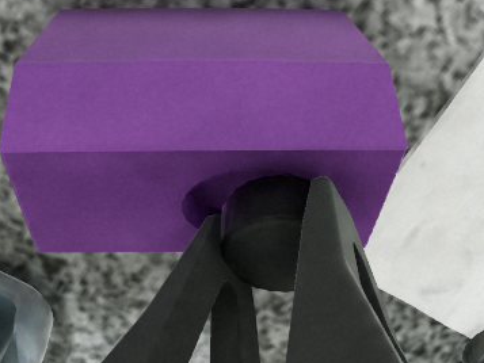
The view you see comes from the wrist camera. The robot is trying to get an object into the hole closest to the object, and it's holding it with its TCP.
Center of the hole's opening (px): x=250, y=206
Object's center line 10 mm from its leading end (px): x=282, y=248
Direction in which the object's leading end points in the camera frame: [0.04, -0.69, 0.72]
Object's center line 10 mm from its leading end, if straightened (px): x=286, y=253
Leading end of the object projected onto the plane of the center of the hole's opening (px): x=281, y=200
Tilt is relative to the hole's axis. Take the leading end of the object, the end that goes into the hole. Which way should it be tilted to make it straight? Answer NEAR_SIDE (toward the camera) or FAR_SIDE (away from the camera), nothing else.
NEAR_SIDE
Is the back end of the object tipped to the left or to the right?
left
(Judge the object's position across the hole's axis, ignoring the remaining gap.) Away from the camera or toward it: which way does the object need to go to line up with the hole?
away
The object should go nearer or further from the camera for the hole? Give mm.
Further, 1 mm.
